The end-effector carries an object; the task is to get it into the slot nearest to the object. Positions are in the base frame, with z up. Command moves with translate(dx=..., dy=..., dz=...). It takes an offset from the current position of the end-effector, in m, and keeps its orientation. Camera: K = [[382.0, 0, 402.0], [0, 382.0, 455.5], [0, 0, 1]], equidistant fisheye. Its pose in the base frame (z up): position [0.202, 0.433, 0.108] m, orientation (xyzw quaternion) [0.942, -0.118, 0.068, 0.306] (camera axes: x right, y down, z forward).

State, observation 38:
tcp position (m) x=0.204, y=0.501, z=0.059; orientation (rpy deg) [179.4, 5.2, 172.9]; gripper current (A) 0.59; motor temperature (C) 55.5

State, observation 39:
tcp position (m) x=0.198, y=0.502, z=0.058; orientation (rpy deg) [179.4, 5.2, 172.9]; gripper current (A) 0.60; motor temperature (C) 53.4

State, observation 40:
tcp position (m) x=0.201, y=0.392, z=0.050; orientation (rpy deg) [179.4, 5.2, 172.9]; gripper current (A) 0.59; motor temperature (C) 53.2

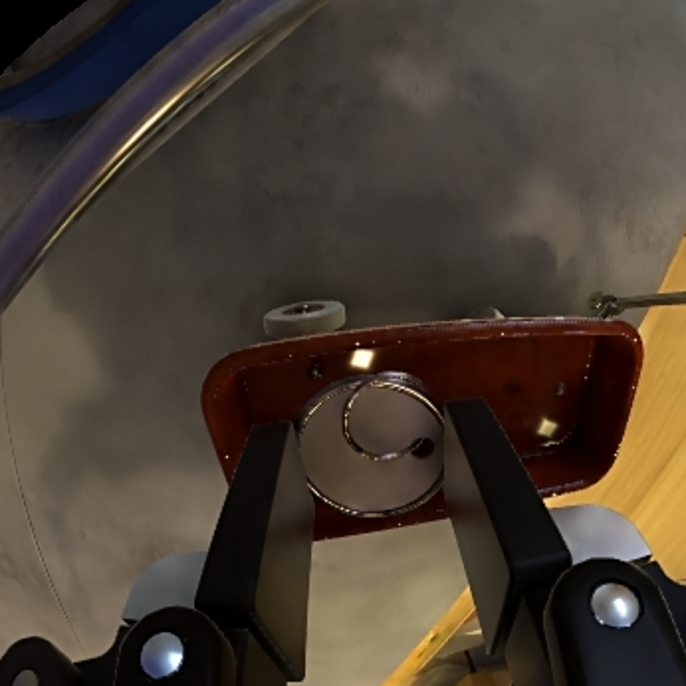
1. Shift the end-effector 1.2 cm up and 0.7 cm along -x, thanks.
translate(dx=-0.007, dy=0.000, dz=0.012)
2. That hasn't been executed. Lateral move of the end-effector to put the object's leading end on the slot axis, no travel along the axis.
translate(dx=0.017, dy=-0.008, dz=0.000)
